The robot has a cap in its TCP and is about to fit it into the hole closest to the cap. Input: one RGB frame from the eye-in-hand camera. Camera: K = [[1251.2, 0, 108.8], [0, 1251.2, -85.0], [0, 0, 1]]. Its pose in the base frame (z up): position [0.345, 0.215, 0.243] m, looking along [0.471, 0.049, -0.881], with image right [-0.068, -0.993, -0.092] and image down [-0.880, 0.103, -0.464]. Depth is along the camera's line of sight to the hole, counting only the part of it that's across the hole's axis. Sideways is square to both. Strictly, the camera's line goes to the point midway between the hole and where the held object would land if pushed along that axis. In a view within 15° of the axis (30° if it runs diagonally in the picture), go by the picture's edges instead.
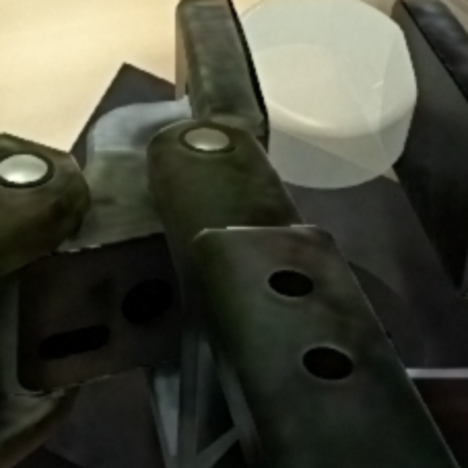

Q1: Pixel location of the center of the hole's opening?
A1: [339, 323]
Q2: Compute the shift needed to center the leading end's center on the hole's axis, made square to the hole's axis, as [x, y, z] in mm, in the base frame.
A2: [-6.5, -14.5, -2.8]
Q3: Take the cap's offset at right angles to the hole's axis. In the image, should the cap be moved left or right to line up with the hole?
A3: Right
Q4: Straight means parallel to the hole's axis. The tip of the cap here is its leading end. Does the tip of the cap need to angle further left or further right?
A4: Further left
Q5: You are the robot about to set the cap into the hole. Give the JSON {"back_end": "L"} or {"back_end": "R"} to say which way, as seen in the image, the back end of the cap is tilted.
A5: {"back_end": "L"}
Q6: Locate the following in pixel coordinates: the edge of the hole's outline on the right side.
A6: [423, 370]
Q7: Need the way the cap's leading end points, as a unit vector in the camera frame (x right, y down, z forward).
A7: [-0.02, 0.77, 0.64]
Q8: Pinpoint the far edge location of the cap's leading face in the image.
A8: [342, 51]
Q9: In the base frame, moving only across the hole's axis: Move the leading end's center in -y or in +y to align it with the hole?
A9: -y
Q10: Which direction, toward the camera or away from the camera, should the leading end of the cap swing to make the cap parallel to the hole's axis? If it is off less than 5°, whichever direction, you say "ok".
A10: Toward
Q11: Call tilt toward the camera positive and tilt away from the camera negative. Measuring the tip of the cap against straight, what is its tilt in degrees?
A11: -13°
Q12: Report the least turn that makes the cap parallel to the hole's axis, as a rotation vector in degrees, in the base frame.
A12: [13, 7, -4]
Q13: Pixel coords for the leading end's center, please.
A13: [312, 112]
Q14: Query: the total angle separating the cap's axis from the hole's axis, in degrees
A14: 15°
